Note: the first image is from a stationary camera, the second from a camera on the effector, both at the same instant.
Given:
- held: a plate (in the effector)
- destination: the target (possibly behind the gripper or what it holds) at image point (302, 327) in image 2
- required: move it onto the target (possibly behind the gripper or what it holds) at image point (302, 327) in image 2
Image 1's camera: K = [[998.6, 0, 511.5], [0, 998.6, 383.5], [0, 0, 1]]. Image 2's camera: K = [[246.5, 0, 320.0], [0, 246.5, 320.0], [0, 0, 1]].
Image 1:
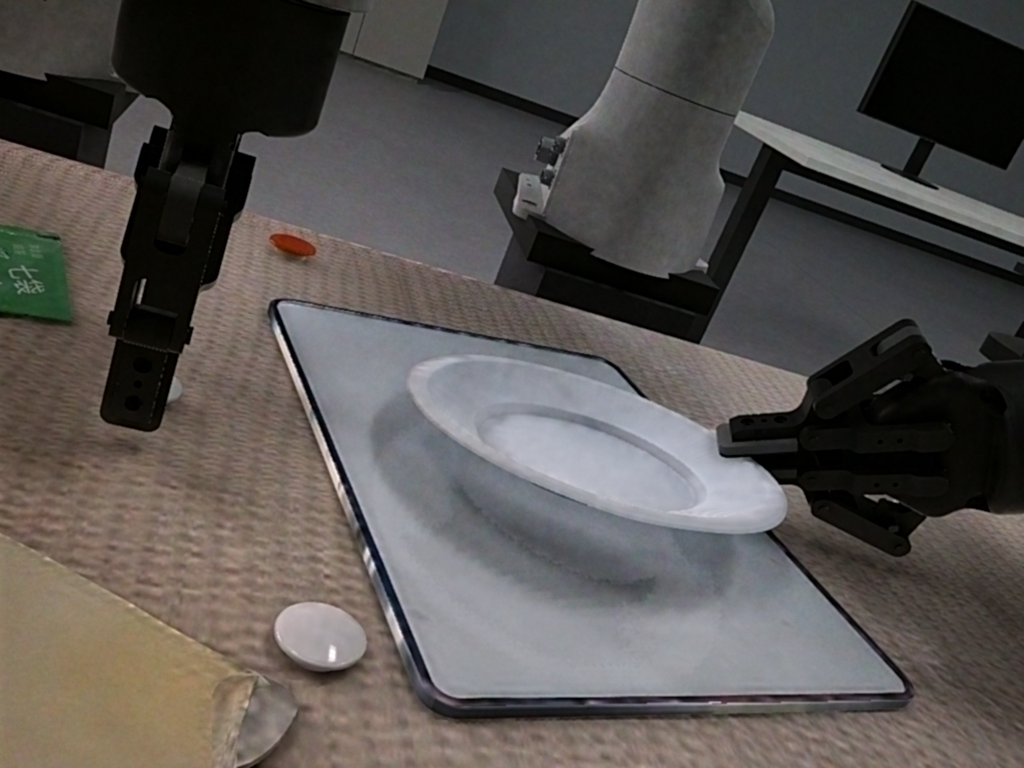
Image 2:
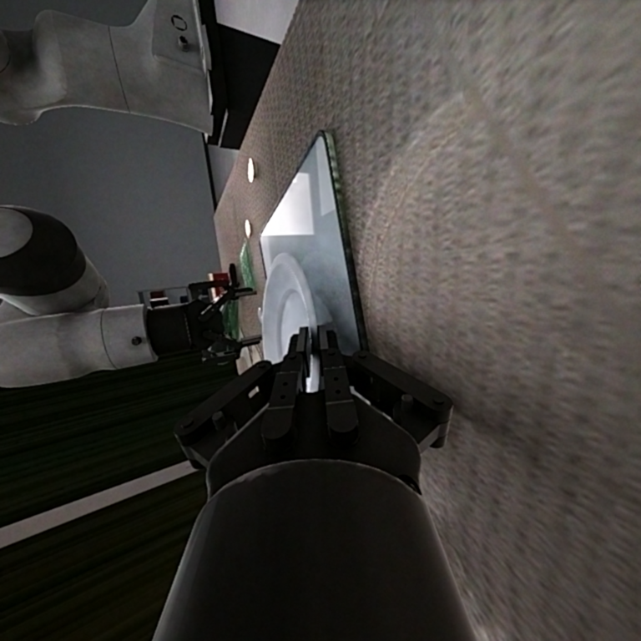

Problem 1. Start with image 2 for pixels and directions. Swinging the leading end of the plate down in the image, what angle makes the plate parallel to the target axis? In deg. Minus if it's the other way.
-7
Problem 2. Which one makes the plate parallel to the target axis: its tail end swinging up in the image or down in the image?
Down
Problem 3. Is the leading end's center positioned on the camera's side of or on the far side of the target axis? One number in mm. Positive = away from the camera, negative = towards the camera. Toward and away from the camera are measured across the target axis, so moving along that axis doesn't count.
-5.9
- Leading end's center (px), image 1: (586, 463)
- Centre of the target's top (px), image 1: (552, 472)
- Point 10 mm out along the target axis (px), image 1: (560, 454)
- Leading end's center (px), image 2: (295, 341)
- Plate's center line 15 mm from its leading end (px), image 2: (282, 342)
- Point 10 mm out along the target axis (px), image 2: (294, 329)
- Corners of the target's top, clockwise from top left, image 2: (323, 127), (391, 511), (293, 422), (259, 237)
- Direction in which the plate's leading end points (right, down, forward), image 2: [0.90, -0.04, 0.44]
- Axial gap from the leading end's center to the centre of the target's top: 14.3 mm
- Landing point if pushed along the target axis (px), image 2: (307, 338)
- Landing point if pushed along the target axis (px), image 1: (575, 488)
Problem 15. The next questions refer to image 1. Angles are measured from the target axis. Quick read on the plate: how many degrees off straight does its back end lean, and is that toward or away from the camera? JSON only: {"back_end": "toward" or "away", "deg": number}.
{"back_end": "away", "deg": 6}
